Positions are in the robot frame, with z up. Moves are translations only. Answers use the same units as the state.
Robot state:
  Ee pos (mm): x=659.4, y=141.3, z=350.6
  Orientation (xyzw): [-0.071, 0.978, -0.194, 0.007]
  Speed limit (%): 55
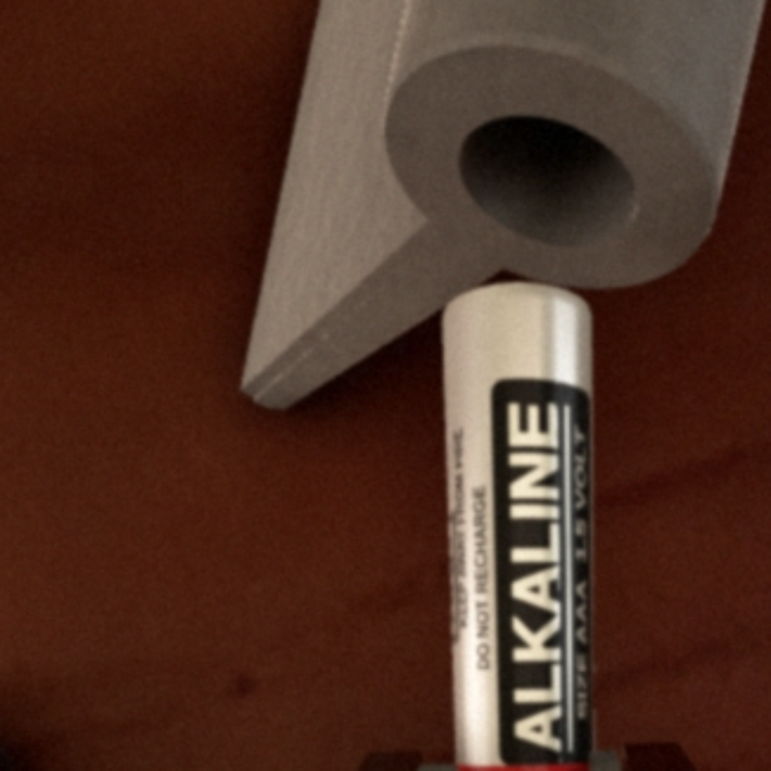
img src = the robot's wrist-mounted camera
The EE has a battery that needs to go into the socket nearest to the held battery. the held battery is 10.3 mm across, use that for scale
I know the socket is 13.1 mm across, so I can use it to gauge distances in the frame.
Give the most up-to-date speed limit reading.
55%

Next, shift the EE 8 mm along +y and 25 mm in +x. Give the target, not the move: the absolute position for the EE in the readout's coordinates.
x=684.4, y=149.3, z=350.6
